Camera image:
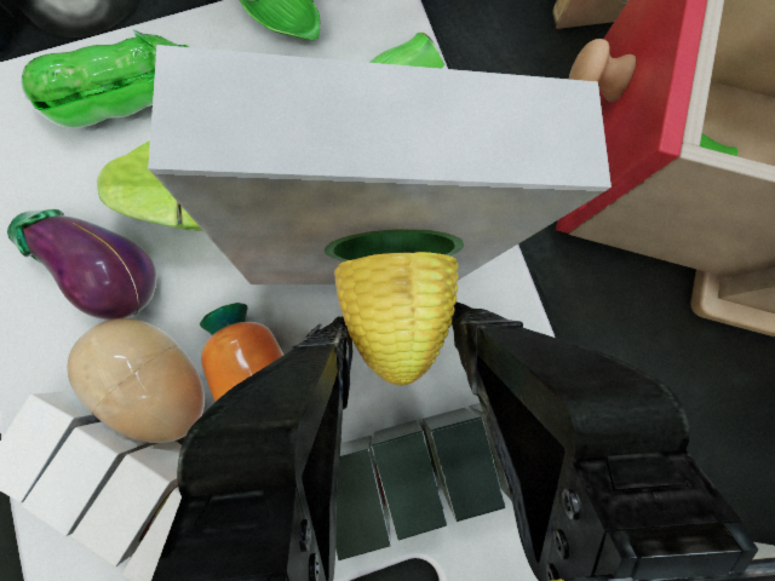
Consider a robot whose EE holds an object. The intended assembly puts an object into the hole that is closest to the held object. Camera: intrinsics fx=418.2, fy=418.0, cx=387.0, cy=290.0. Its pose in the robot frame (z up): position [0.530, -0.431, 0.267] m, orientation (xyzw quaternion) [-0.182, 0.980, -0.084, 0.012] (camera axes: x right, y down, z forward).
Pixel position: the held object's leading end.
[396, 267]

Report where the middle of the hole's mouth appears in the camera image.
[394, 250]

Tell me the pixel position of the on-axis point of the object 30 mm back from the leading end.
[400, 358]

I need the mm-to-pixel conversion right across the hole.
2.9

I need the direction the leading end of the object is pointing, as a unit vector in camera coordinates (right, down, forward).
[-0.05, -0.98, 0.17]

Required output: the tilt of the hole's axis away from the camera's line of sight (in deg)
75°

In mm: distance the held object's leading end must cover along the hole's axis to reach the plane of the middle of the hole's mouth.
7.3 mm

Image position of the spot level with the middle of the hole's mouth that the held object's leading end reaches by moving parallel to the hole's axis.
[395, 245]

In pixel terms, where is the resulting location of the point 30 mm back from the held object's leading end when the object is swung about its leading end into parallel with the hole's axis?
[399, 358]

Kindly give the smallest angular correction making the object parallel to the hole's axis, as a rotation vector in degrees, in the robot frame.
[0, 0, -1]

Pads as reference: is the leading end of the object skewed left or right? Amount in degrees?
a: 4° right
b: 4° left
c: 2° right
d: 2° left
c

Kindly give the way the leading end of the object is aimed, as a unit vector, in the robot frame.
[0.40, -0.91, 0.00]

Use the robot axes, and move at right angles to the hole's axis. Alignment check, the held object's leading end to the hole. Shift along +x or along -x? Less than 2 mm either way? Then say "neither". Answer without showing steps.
neither

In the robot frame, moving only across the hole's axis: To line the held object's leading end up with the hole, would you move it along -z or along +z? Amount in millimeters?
-z, 5.4 mm

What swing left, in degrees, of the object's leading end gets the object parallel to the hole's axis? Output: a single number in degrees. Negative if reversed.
-1

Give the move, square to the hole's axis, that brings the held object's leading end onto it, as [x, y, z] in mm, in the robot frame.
[0.3, 0.1, -5.4]

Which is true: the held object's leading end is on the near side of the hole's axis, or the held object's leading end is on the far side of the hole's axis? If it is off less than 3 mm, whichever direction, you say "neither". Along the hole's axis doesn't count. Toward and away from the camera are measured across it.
near side

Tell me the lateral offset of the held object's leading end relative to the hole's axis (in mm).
5.4 mm
